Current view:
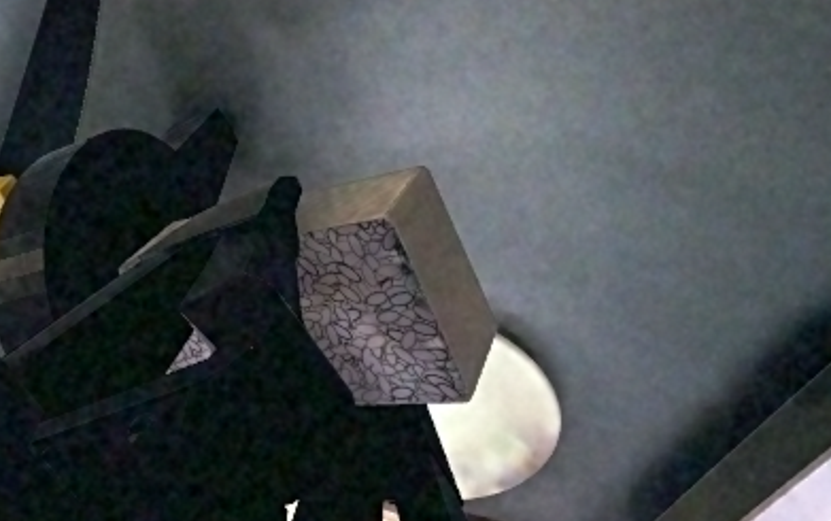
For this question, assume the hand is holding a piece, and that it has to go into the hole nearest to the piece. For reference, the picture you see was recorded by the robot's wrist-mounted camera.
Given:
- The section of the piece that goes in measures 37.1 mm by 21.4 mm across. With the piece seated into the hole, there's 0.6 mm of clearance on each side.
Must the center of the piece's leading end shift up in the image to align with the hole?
Yes
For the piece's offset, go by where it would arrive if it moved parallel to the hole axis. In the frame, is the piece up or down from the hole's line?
It's down from the line in the frame.
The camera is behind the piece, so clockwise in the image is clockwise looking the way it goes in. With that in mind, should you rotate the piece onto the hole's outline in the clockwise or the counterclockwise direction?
Rotate it in the counterclockwise direction.
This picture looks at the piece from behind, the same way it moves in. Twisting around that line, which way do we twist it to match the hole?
Counterclockwise.
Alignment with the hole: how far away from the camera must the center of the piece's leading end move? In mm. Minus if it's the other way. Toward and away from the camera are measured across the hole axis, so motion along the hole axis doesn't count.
4.3
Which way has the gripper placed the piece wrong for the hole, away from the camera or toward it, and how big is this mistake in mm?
Toward the camera, 4.3 mm.
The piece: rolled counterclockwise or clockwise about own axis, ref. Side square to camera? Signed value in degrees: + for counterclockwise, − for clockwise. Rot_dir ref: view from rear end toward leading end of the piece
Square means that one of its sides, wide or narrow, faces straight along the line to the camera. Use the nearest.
29.1
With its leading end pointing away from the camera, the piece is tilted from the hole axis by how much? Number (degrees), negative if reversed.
7.5
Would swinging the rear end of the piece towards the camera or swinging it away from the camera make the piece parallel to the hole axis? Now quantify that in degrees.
7.5° away
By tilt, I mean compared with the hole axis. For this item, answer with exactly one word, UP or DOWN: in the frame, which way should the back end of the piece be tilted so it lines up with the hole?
UP
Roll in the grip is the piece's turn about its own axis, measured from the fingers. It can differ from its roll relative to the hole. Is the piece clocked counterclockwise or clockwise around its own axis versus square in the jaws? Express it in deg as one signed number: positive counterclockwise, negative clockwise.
-14.0
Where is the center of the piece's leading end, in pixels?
x=175, y=312
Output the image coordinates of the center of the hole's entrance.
x=151, y=260
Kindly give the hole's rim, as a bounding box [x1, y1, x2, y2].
[90, 176, 204, 348]
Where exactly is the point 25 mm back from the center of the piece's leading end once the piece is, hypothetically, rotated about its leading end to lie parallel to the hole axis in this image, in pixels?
x=260, y=294
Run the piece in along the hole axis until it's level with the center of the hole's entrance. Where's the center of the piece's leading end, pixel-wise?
x=149, y=317
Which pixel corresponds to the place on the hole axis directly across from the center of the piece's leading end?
x=177, y=254
